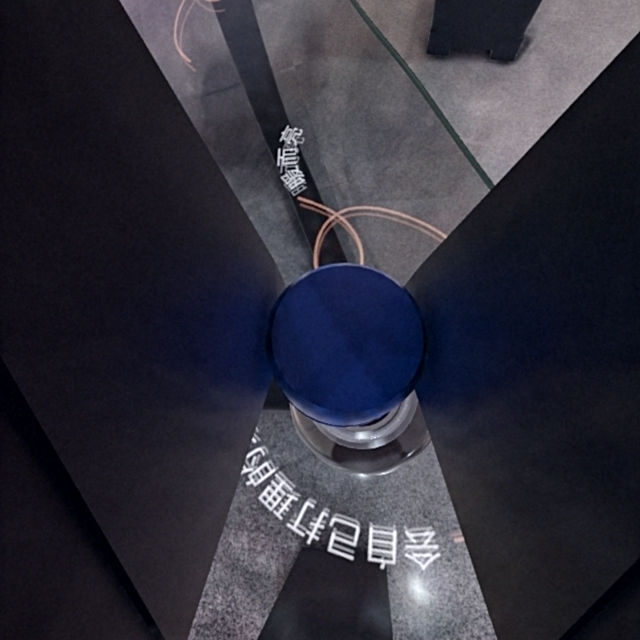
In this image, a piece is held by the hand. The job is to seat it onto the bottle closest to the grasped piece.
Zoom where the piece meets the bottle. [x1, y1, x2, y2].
[230, 300, 480, 550]
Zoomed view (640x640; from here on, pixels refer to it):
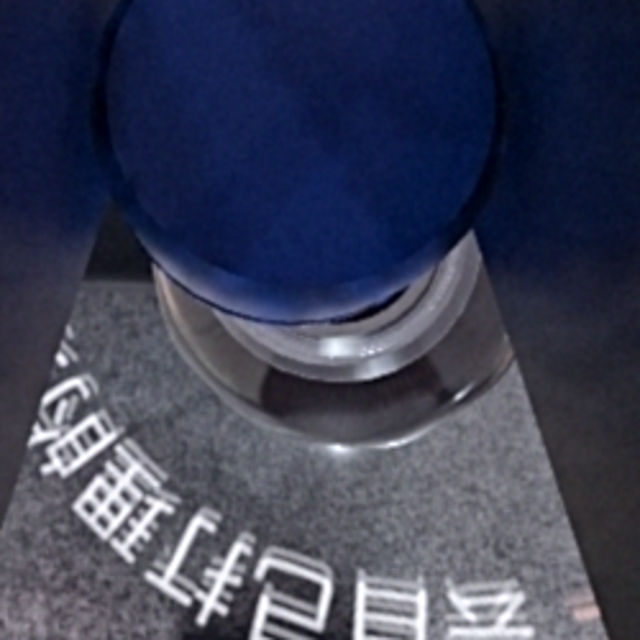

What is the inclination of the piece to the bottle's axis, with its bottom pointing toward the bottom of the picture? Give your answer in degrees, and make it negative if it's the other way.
4.6

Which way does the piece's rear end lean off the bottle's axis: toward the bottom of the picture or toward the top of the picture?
Up

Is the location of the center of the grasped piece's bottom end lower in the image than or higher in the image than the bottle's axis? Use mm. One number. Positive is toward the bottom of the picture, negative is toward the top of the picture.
-6.2

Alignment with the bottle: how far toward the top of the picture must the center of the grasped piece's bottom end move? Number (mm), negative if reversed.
-6.2

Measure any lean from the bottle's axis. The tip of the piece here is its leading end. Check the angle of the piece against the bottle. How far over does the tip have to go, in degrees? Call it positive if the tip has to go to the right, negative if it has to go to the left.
+7.0°
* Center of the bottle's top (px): (328, 220)
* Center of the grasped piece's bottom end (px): (287, 145)
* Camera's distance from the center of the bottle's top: 9.2 cm
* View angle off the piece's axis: 12.3°
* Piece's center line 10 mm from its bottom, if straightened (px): (277, 129)
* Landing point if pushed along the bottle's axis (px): (294, 157)
